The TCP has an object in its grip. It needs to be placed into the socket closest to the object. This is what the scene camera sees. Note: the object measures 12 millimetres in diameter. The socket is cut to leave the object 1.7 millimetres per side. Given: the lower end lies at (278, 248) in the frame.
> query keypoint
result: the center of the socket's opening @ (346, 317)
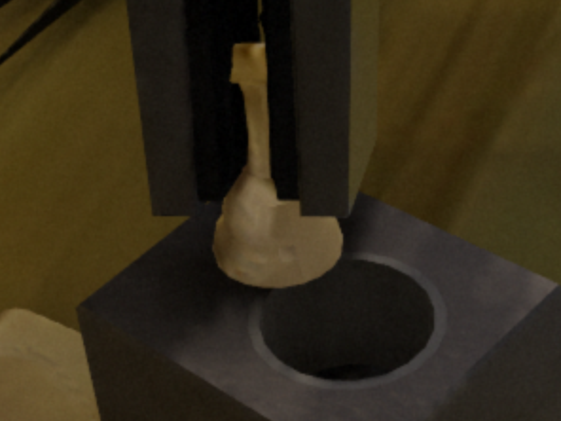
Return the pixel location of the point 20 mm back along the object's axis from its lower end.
(257, 68)
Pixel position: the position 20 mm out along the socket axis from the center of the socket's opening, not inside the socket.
(328, 145)
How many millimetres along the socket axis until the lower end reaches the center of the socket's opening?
1 mm
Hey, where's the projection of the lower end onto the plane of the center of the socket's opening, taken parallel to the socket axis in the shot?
(278, 254)
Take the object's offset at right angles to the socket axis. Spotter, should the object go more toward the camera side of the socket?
Yes
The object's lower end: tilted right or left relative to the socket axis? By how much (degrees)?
0°
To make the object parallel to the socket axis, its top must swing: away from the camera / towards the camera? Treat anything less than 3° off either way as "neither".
towards
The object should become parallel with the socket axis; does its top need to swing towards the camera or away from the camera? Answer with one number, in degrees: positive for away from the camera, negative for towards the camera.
-5
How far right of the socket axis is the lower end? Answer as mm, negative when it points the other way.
-5
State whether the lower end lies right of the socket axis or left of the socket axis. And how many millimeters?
left, 5 mm
